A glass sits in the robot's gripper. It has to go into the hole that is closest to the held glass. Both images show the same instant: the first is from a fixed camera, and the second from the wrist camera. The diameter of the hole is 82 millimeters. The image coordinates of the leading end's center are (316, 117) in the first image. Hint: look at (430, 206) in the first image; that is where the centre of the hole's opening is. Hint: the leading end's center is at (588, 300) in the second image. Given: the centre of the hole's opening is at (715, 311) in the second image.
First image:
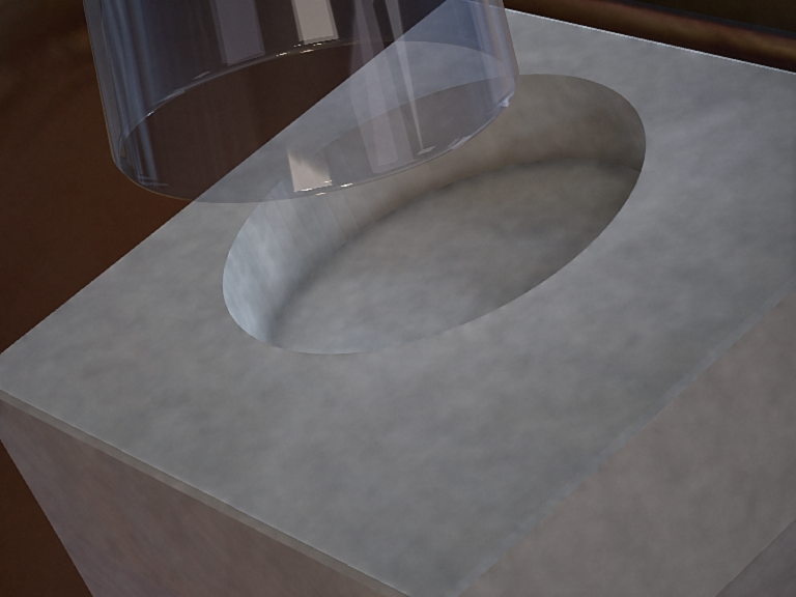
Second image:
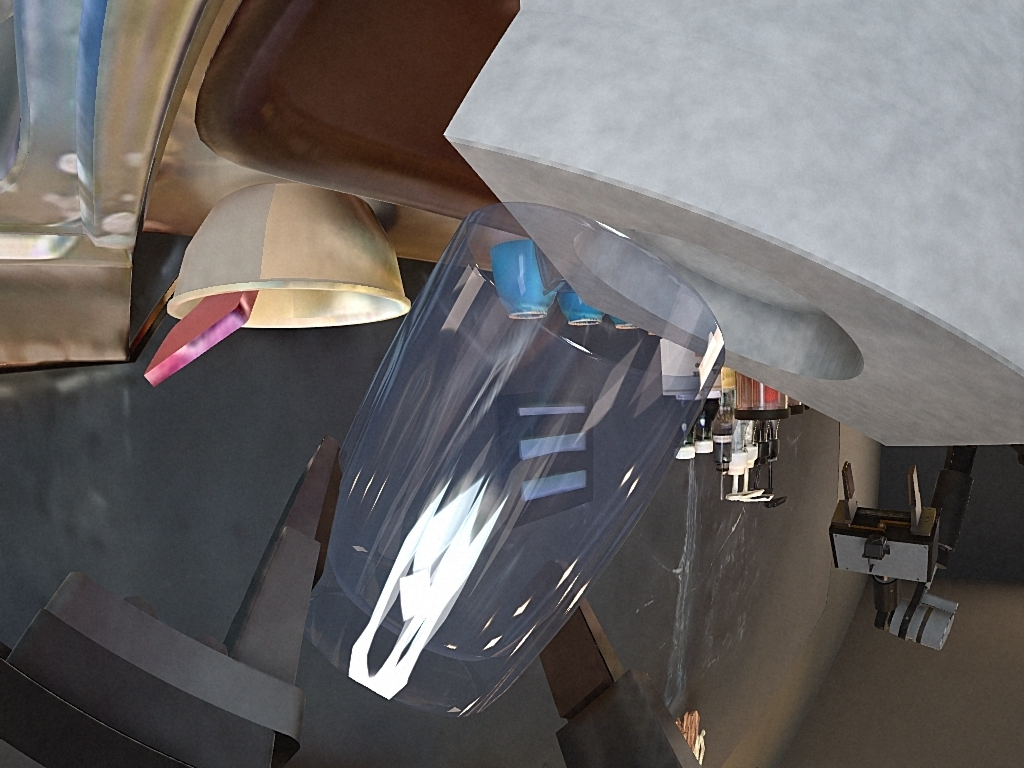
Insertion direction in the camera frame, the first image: [0.37, 0.77, 0.52]
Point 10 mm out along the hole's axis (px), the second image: (701, 346)
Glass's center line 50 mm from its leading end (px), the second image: (495, 467)

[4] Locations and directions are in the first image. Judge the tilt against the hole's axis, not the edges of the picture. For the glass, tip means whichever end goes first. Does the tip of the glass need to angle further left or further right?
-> Further right

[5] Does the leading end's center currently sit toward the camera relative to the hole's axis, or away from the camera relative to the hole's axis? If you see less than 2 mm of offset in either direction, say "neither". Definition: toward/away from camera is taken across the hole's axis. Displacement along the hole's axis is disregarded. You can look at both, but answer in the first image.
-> Away

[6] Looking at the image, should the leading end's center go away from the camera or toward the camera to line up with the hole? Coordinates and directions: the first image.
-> Toward
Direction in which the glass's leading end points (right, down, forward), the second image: [0.49, -0.85, 0.19]

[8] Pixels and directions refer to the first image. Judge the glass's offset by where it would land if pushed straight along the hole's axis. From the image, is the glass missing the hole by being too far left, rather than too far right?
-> Yes

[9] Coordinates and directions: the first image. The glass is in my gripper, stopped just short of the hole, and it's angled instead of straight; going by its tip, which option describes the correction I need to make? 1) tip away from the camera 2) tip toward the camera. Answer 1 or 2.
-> 1

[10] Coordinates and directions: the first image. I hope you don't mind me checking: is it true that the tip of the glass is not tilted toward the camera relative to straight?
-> No
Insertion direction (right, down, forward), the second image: [0.43, -0.90, -0.05]
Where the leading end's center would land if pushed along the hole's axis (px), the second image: (605, 263)
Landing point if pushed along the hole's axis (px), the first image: (339, 164)
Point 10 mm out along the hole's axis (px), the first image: (410, 162)
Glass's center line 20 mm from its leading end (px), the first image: (295, 18)
